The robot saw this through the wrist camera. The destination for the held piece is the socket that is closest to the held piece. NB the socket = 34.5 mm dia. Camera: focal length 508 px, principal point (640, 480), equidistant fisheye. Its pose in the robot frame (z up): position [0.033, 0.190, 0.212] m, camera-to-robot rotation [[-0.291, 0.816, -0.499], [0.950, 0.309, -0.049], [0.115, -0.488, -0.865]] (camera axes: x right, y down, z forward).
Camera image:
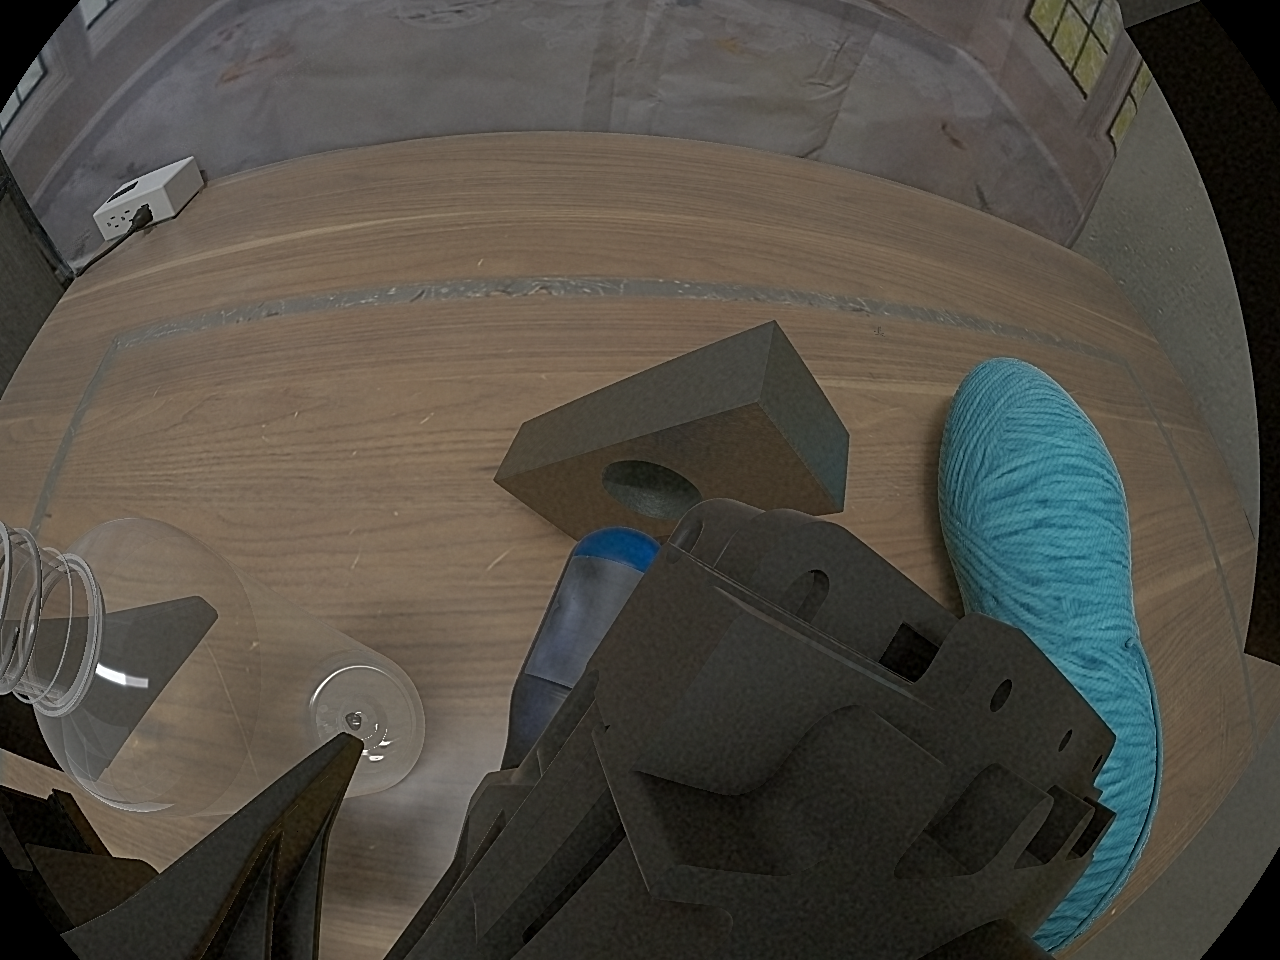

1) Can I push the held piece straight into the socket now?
Yes. It's lined up and straight, so push it straight in.

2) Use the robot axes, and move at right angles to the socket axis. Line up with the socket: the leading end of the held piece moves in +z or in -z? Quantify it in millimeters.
0.3 mm +z

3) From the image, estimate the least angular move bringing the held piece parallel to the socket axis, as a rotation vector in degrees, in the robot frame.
[0, 0, 1]

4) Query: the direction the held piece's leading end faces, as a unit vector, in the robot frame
[-1.00, 0.02, 0.00]

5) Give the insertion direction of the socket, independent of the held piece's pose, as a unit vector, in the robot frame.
[-1.00, 0.00, 0.00]

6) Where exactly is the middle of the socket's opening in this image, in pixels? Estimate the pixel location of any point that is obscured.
(651, 492)

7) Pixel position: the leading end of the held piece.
(635, 537)

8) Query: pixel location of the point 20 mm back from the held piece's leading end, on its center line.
(614, 594)

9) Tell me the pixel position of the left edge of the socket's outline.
(600, 475)

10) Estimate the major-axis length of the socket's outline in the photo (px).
105

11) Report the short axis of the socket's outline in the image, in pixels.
52

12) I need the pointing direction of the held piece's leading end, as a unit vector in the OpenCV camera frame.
[0.31, -0.81, 0.50]

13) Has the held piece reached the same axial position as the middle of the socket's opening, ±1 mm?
No

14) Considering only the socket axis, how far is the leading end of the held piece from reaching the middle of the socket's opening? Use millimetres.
16.8 mm

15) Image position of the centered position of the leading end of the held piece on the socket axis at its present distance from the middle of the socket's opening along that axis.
(636, 536)

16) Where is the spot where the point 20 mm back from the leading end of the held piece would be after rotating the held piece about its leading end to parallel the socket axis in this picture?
(615, 595)

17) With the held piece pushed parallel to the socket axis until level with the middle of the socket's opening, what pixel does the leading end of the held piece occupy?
(650, 492)
